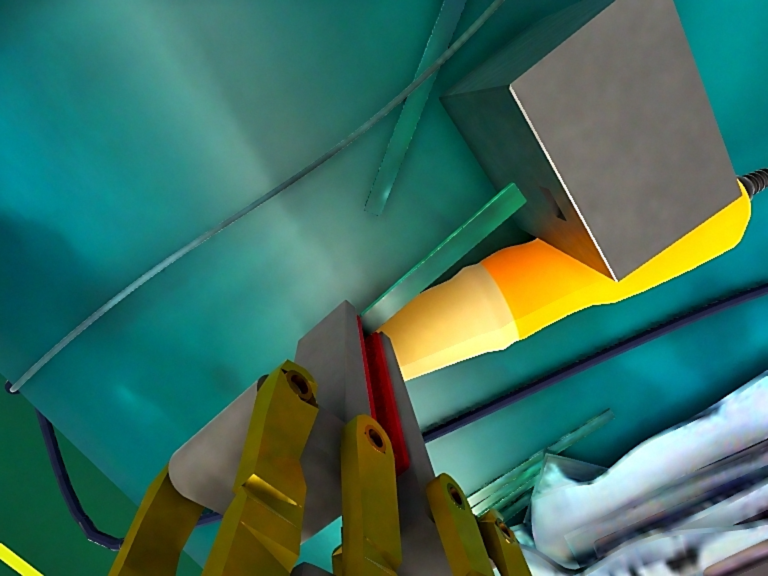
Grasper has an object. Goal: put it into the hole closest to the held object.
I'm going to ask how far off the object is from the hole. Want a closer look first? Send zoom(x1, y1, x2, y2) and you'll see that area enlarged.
zoom(410, 60, 610, 260)
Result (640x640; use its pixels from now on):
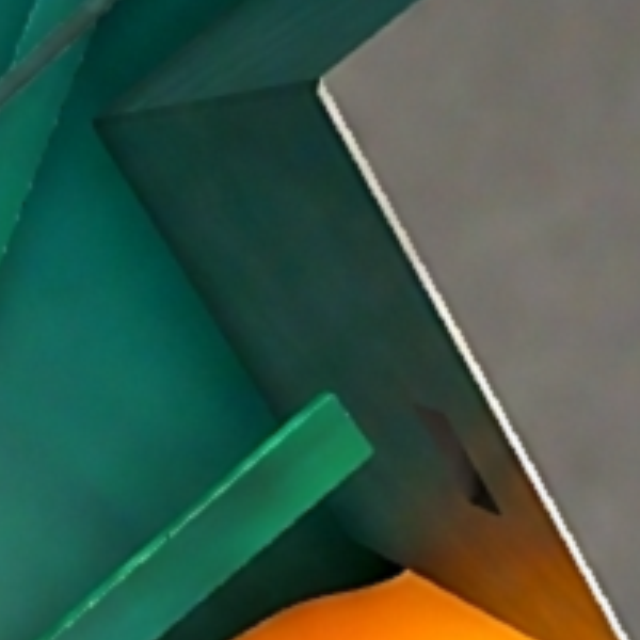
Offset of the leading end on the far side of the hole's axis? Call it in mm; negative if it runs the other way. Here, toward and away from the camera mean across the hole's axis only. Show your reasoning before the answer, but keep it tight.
Leading end at [351, 420], hole at [457, 459]
Gap along the axis ≈ 8.0 mm
Pushed straight in, it lands at [420, 368]
Its miss has a component of 27.7 px toward the camera
Scale that way ≈ 3.2 px/mm
Offset = 27.7 / 3.2 = 8.7 mm
So: -8.7
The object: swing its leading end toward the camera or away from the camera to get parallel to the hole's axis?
Away
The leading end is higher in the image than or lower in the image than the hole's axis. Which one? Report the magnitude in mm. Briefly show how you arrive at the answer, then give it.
Leading end at [351, 420], hole at [457, 459]
Gap along the axis ≈ 8.0 mm
Pushed straight in, it lands at [420, 368]
Its miss has a component of 94.9 px up in the image
Scale that way ≈ 10.11 px/mm
Offset = 94.9 / 10.11 = 9.4 mm
So: Higher, 9.4 mm
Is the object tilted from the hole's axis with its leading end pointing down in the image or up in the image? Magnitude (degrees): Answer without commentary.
Up, 4 degrees
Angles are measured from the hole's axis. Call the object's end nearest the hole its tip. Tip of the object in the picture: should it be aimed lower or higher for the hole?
lower
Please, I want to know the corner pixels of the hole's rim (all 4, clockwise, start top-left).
[410, 402], [443, 412], [503, 517], [469, 502]
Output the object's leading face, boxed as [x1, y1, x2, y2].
[325, 388, 376, 451]
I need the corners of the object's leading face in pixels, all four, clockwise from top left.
[325, 388], [332, 392], [376, 451], [368, 447]
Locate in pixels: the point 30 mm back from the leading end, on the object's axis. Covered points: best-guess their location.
[113, 625]
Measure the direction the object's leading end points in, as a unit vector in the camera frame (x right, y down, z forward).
[0.74, -0.65, -0.20]
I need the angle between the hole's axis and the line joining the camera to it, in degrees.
74 degrees
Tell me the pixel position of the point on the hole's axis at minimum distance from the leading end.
[391, 508]
